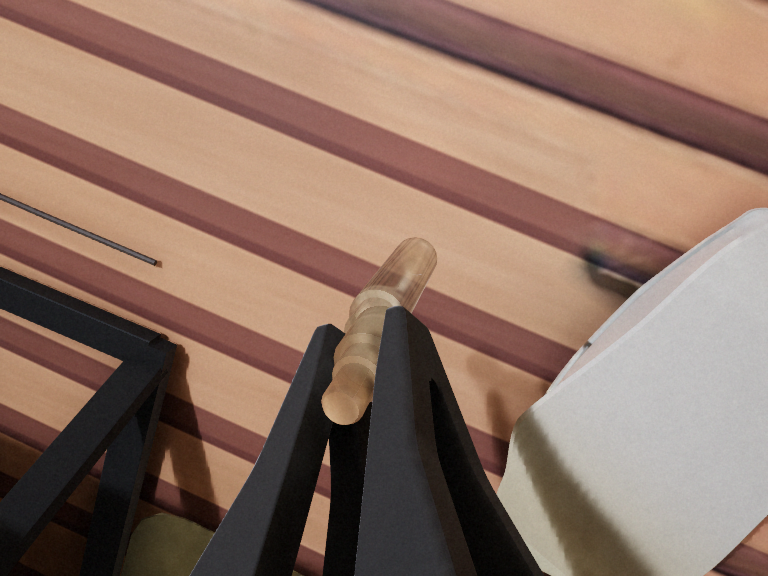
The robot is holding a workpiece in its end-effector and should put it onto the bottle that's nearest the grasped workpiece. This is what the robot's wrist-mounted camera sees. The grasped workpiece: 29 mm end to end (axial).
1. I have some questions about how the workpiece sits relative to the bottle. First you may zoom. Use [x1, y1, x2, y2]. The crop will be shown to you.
[280, 250, 440, 410]
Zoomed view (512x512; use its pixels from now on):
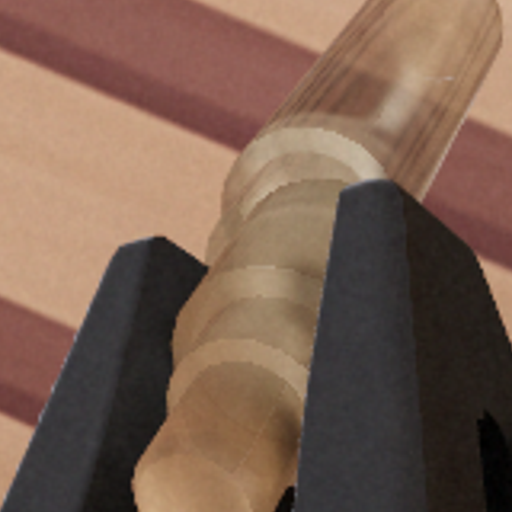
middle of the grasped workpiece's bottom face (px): (333,272)
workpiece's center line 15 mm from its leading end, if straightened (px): (280,360)
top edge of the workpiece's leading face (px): (330,178)
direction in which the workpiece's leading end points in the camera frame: [0.27, -0.39, 0.88]
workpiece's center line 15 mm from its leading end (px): (267,382)

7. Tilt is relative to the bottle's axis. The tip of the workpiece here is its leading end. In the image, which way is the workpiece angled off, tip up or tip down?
Tip up

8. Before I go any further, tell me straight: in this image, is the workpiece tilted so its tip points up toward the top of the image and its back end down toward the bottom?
Yes
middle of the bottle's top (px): (276,267)
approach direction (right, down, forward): [0.22, -0.29, 0.93]

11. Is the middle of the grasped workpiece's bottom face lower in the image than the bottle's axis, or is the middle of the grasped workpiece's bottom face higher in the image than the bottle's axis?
higher
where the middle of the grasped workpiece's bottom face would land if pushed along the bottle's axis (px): (345,251)
